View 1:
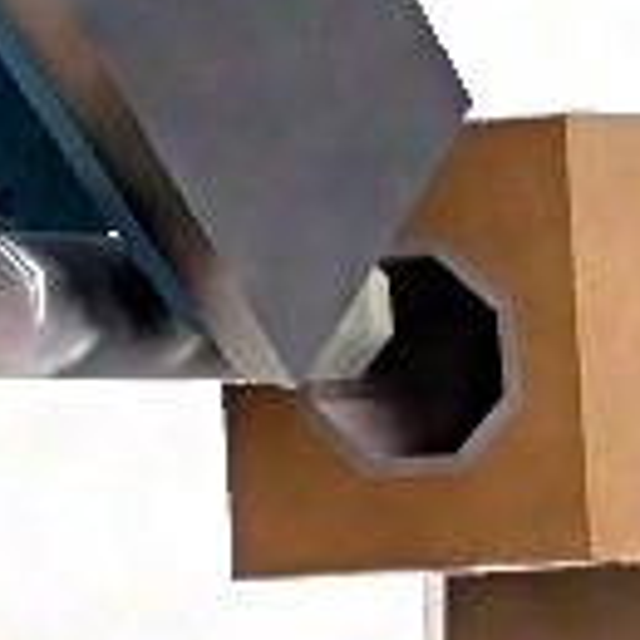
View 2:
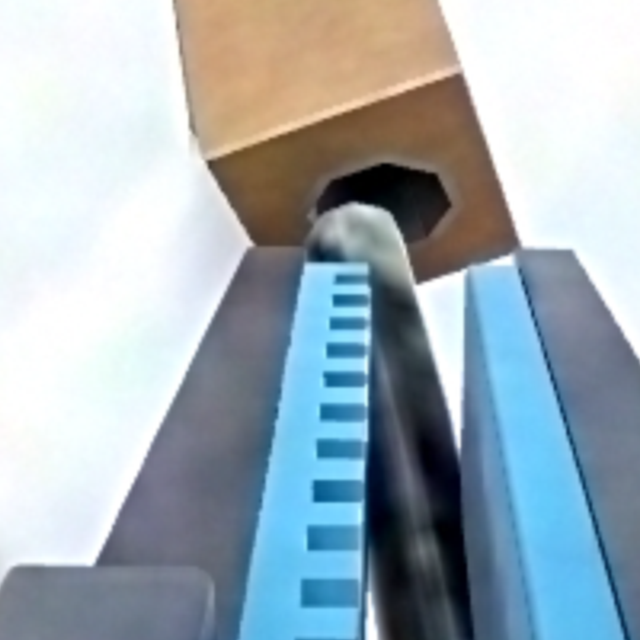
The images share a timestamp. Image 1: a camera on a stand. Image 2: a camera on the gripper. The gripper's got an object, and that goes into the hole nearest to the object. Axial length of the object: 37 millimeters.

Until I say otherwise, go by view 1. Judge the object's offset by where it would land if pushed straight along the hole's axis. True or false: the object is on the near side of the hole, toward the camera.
False
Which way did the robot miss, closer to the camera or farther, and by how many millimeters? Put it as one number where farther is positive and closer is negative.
+2.4 mm
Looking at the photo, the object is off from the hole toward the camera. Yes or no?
No
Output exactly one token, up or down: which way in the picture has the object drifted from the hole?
up
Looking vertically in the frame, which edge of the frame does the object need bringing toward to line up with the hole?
The bottom edge
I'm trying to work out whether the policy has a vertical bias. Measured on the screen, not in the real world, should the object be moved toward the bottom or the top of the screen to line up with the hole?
Bottom
